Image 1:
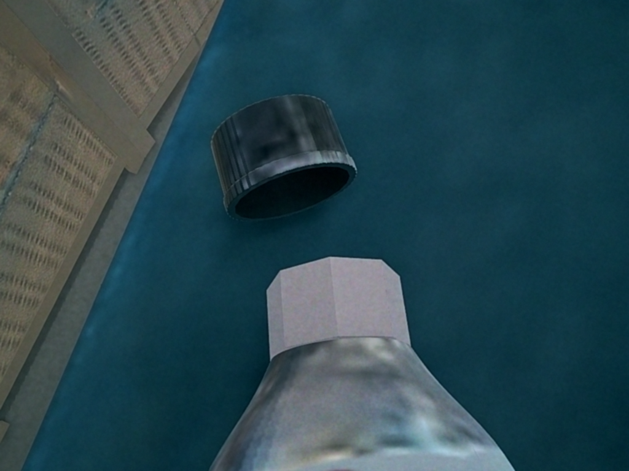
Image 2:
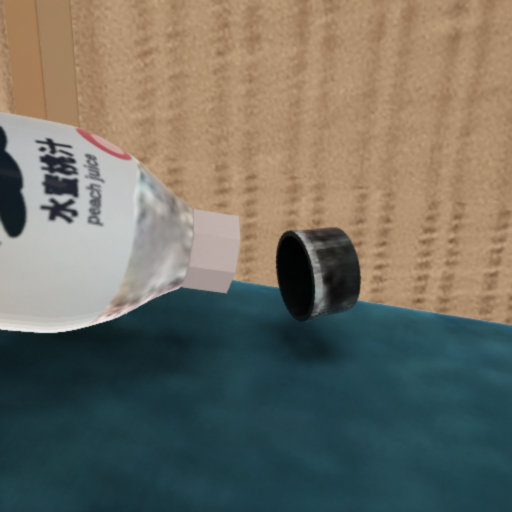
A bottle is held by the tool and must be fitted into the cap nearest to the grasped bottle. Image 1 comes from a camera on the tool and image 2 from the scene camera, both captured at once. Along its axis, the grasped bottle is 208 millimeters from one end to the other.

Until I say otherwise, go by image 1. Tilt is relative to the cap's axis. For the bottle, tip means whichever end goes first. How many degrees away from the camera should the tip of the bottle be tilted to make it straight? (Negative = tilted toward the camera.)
-12°
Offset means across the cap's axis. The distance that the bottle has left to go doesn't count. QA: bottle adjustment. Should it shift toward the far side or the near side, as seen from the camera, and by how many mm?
Far side, 14.0 mm
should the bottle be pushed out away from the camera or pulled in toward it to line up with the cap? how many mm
pushed out away from the camera, 14.0 mm
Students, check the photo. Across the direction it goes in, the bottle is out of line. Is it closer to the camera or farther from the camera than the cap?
Closer
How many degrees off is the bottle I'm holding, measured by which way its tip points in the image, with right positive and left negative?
12°
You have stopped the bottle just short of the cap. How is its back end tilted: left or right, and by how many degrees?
Left, 12°
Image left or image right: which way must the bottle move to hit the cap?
Image left
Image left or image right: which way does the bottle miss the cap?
Image right
